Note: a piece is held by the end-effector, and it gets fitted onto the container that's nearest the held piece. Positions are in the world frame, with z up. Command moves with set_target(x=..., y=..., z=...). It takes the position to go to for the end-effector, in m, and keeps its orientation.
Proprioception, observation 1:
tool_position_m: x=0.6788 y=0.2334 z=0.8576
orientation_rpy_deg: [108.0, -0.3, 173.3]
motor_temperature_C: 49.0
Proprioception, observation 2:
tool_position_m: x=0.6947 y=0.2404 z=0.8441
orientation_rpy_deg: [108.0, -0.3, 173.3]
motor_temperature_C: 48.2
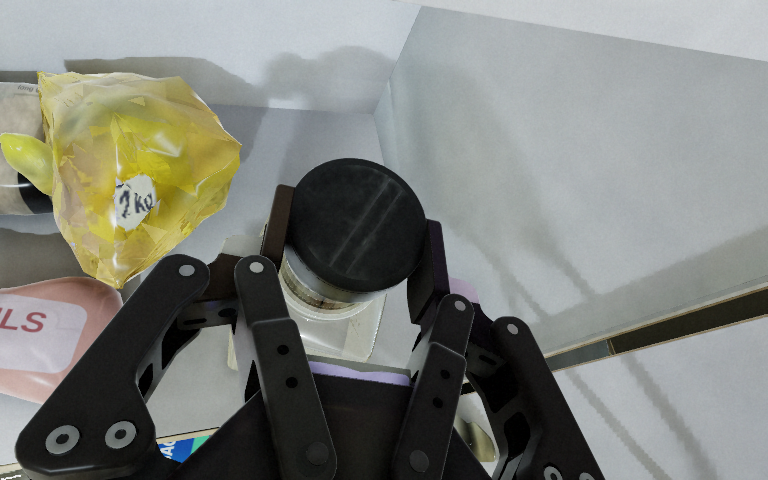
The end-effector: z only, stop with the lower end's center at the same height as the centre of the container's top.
set_target(x=0.6947, y=0.2404, z=0.8230)
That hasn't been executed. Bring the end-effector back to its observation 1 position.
set_target(x=0.6788, y=0.2334, z=0.8576)
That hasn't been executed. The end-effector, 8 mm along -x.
set_target(x=0.6867, y=0.2404, z=0.8441)
